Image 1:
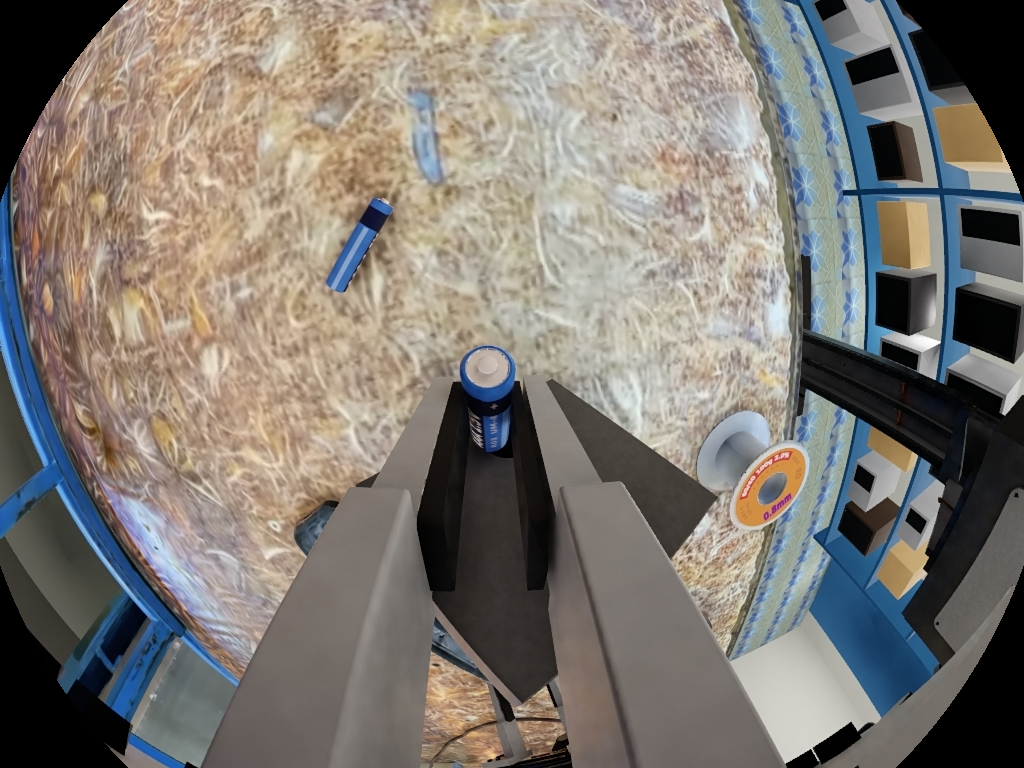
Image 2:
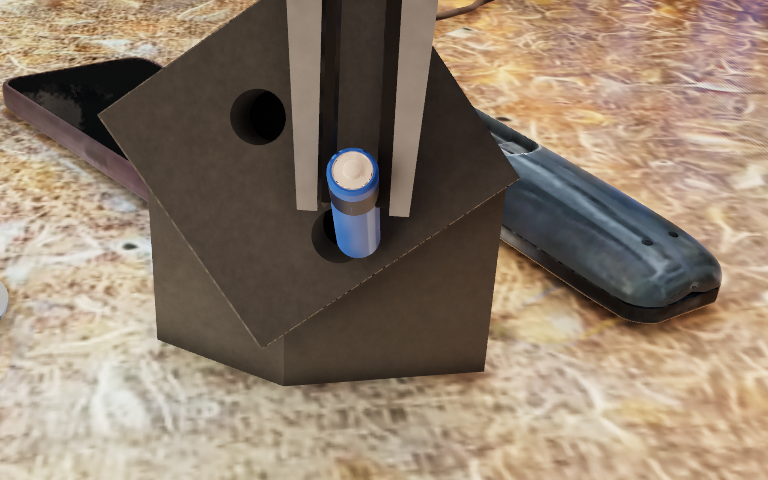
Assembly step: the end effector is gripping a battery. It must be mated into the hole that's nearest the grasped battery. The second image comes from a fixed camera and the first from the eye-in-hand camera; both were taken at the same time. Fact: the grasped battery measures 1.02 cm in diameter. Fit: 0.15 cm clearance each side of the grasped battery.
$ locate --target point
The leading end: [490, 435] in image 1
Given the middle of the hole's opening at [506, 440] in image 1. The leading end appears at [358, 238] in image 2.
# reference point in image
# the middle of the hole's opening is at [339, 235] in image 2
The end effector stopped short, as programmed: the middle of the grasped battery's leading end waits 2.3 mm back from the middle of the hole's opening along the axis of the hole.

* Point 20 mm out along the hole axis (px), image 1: [508, 387]
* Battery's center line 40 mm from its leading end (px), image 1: [487, 371]
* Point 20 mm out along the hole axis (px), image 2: [330, 247]
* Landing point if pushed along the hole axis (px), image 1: [490, 440]

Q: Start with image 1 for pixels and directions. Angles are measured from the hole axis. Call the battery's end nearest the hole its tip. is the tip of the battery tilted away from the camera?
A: yes

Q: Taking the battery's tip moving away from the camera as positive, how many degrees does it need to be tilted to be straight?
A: -26°

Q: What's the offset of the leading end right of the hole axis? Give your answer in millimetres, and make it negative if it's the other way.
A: -4.8

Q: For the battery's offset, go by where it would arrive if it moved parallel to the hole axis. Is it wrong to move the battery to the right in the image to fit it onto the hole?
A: No
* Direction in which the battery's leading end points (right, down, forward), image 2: [0.00, 0.31, 0.95]
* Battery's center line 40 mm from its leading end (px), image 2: [352, 173]
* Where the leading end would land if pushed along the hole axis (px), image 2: [359, 237]

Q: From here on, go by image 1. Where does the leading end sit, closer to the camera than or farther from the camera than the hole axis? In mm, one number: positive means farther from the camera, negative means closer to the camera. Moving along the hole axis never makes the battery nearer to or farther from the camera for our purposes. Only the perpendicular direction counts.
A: -0.2

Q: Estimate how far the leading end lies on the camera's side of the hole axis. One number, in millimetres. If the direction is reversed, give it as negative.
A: 0.2

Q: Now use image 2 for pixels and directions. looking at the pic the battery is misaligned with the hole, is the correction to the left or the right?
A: to the left

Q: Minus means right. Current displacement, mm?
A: -4.8 mm

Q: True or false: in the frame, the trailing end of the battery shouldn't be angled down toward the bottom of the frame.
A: False

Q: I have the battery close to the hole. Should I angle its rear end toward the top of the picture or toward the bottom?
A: Bottom
